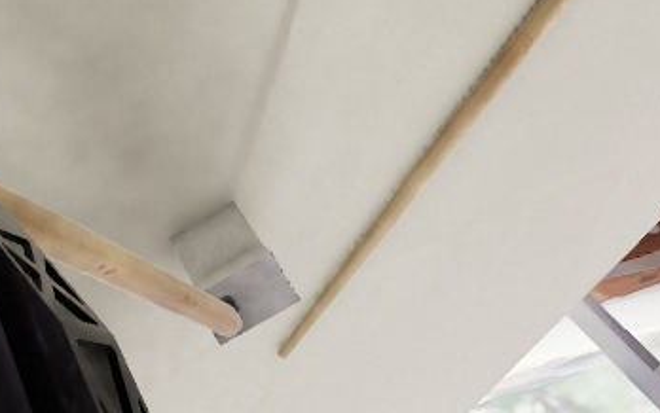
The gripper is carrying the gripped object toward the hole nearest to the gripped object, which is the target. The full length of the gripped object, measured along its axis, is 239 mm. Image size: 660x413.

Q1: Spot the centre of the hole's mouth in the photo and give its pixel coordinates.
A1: (226, 311)
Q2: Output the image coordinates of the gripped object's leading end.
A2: (230, 322)
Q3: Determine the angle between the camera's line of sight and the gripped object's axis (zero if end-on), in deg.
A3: 21°
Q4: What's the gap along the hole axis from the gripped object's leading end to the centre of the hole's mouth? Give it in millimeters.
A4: Hard to tell from nearly end-on: about 10 to 39 mm. A side view would help.
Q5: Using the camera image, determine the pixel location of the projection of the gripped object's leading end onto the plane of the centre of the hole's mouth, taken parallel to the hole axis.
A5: (228, 313)
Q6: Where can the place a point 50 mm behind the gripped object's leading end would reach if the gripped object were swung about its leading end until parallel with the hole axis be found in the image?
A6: (239, 357)
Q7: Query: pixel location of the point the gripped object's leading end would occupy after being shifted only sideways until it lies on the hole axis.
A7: (228, 320)
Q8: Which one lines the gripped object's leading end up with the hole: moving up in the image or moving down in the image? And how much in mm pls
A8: Up, 0.5 mm
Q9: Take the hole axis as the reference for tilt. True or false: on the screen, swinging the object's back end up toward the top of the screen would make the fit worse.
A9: True
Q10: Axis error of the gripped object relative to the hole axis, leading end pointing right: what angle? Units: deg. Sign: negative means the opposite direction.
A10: 21
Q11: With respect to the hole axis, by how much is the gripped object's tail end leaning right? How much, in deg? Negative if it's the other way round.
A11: -21
